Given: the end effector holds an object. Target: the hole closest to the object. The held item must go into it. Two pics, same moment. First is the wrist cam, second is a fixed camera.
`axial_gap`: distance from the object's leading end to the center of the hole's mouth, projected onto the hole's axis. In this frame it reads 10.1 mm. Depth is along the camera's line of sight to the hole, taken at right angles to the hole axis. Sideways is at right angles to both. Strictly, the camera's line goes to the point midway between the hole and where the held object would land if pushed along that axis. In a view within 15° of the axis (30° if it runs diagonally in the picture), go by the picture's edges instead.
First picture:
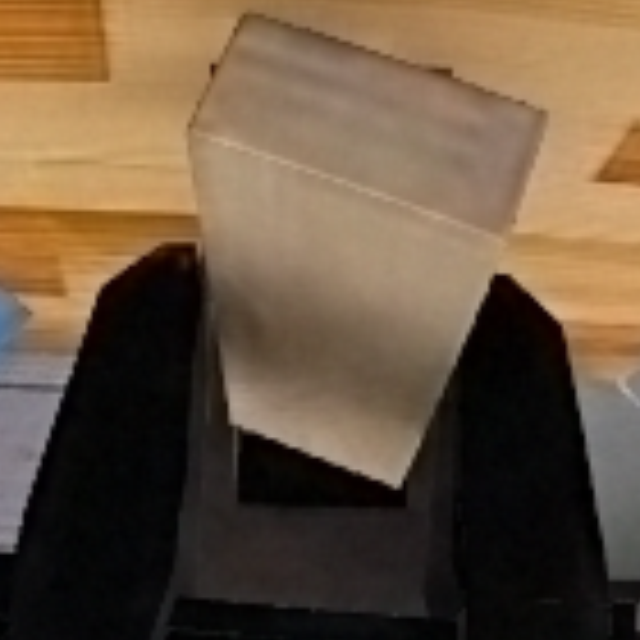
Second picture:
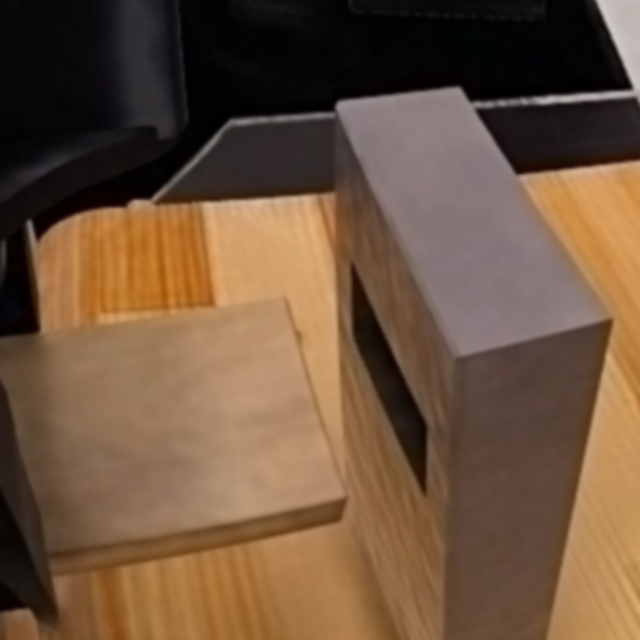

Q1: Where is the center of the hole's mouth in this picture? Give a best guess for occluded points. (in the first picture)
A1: (324, 458)
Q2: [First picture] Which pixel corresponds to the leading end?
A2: (330, 416)
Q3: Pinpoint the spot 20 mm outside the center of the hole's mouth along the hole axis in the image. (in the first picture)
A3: (328, 428)
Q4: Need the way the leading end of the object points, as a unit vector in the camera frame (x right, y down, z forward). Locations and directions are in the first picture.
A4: [0.09, 0.27, 0.96]
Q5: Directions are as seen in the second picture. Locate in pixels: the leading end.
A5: (314, 410)
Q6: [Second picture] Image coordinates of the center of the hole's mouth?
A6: (385, 376)
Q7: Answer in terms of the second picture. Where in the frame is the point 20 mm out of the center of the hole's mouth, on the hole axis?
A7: (241, 405)
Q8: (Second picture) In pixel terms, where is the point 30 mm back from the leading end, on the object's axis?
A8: (99, 447)
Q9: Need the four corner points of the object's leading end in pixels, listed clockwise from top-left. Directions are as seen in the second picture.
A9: (288, 293), (351, 498), (343, 521), (284, 333)
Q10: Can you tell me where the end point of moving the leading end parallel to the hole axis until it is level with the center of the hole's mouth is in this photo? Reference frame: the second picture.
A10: (384, 395)
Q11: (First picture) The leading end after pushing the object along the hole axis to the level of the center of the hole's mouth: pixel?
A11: (328, 432)
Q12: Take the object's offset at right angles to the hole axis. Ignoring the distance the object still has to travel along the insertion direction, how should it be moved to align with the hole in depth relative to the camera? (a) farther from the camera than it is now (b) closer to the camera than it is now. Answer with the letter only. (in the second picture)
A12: b
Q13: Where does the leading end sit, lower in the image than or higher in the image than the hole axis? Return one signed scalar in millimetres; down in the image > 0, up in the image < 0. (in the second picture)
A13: 2.4
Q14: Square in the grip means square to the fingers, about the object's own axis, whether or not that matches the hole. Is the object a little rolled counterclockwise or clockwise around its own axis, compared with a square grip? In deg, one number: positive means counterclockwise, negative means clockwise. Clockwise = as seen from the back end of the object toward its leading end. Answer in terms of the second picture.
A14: -17
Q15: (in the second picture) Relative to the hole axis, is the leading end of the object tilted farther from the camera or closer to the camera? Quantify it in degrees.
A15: 0°
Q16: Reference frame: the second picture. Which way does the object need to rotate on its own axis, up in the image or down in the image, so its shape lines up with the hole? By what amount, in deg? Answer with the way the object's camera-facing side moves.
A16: up, 21°
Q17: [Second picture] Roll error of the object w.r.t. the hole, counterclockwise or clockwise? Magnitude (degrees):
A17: clockwise, 21°
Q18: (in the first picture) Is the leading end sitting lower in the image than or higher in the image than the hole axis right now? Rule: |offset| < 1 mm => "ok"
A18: higher
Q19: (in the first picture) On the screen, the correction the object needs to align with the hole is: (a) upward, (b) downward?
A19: (b) downward
